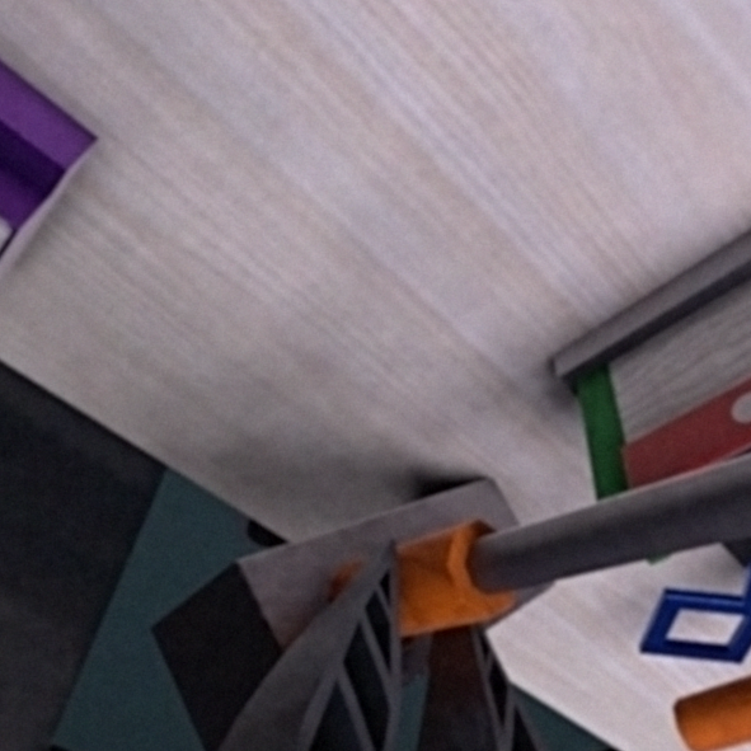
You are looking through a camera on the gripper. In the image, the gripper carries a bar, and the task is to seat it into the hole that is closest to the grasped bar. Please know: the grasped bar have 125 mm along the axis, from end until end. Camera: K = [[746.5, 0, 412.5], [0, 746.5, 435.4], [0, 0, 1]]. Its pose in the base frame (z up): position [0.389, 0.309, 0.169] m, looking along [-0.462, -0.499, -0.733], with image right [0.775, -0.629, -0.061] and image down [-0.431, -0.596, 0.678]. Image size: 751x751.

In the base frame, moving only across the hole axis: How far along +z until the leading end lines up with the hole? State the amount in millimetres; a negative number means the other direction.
-3.4
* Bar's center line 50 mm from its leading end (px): (531, 554)
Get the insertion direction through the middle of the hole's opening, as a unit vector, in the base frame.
[-0.99, -0.15, 0.00]
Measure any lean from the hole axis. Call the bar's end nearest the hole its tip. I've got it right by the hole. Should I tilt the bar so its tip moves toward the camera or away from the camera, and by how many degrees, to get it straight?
Tip toward the camera, 11.8°
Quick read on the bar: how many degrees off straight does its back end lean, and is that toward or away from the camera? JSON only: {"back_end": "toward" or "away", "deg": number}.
{"back_end": "toward", "deg": 11.8}
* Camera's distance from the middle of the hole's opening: 17.8 cm
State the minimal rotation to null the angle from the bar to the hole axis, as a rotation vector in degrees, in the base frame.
[-2, 15, 0]
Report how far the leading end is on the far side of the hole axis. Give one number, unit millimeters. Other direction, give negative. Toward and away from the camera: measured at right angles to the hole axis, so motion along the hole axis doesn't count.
-9.1
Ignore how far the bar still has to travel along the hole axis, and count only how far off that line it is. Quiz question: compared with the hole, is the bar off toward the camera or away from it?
Toward it
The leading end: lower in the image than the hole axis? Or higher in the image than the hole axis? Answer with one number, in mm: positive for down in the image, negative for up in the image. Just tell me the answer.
-5.1
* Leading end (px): (361, 600)
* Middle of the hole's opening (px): (385, 613)
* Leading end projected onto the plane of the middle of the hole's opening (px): (350, 607)
